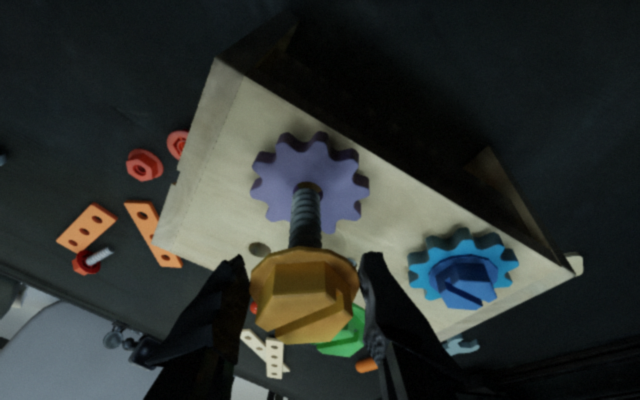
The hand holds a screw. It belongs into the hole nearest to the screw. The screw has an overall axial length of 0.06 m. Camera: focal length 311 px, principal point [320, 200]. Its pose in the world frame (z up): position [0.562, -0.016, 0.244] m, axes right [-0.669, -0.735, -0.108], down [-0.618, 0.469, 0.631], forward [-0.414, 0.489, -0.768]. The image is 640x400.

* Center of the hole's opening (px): [307, 193]
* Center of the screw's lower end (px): [307, 196]
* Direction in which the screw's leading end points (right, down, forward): [-0.03, -0.60, 0.80]
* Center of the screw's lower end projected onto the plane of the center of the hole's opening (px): [308, 191]
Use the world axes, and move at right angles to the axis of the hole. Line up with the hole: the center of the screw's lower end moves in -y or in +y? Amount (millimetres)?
+y, 1.3 mm
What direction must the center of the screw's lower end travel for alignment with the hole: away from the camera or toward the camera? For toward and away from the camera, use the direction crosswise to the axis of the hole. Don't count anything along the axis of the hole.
Away
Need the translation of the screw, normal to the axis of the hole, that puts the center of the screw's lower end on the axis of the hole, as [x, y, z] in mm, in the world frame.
[-1.1, 1.3, 0.0]
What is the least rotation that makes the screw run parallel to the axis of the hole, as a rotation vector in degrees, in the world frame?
[-8, 3, 0]
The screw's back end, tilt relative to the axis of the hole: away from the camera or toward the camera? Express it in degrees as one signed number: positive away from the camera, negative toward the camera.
-4
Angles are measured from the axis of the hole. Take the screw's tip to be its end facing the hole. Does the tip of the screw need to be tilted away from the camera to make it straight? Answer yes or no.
no
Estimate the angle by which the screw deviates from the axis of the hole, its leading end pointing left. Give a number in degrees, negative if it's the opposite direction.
7
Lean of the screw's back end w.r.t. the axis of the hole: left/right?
Right
